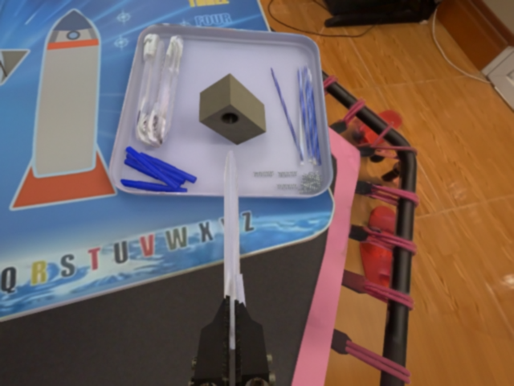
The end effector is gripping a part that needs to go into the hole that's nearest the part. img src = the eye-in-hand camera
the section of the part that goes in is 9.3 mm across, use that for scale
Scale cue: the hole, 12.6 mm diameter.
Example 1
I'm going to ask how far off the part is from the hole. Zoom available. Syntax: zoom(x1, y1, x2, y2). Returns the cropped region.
zoom(160, 100, 280, 220)
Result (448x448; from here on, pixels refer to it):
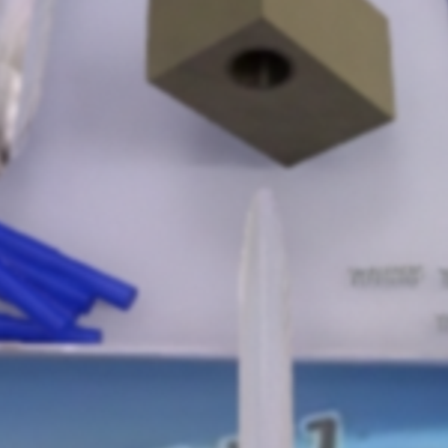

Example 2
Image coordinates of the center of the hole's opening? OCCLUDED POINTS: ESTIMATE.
[260, 68]

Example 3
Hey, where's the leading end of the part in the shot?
[263, 192]

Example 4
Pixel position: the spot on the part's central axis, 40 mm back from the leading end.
[265, 382]

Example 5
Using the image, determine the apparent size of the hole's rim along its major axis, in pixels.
59 px

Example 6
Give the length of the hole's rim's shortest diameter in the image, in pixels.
37 px

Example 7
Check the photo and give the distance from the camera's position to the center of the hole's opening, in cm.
21.6 cm

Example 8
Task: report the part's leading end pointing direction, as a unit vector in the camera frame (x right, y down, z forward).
[-0.04, -0.94, 0.34]

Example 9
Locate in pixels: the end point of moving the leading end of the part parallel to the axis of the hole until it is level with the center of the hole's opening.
[261, 64]

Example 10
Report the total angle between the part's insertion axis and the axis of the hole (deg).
1°
